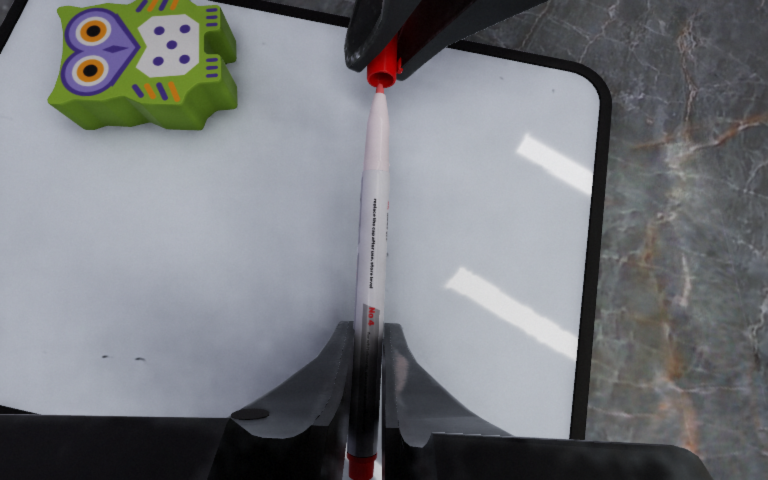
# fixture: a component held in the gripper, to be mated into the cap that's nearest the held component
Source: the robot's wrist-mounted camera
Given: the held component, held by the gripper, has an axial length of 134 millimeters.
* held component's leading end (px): (380, 84)
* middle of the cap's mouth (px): (381, 79)
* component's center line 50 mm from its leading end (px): (373, 222)
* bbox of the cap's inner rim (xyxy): [369, 72, 393, 87]
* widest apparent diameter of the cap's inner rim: 25 px
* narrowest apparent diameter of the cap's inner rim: 15 px
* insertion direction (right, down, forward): [0.02, -0.97, 0.23]
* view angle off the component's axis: 63°
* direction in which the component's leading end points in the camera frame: [0.05, -0.99, 0.10]
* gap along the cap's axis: 1.6 mm
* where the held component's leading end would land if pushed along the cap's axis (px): (380, 80)
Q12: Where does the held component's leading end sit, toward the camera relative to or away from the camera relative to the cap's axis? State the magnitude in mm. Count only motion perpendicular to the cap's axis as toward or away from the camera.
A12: away, 0.1 mm
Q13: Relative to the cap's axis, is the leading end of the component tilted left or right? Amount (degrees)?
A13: right, 1°
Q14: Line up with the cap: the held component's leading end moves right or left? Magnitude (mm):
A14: right, 0.3 mm
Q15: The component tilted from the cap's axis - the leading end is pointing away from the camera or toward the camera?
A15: toward
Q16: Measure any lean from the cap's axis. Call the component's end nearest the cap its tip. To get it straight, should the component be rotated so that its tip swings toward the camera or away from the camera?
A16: Away from the camera
